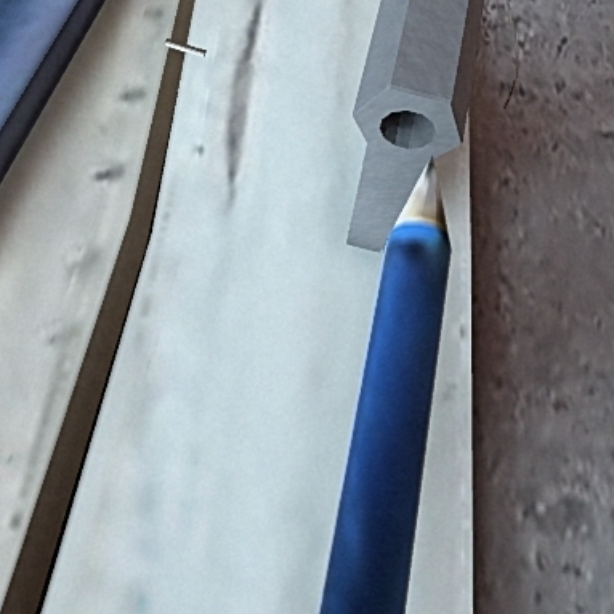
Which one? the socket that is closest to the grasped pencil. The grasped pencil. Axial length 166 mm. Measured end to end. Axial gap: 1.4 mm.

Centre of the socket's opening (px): (407, 130)
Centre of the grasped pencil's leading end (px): (432, 154)
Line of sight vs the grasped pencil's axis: 52 degrees
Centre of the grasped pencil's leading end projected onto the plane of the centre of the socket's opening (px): (434, 146)
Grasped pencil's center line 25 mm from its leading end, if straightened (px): (404, 317)
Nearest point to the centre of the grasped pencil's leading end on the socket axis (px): (405, 139)

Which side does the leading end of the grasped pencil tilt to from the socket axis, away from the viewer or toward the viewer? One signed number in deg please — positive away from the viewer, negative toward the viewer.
1

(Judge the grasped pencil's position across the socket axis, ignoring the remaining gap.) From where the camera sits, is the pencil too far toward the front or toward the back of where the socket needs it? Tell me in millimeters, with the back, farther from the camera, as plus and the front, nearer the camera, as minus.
+3 mm

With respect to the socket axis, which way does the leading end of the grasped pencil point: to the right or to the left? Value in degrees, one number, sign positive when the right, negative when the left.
-1
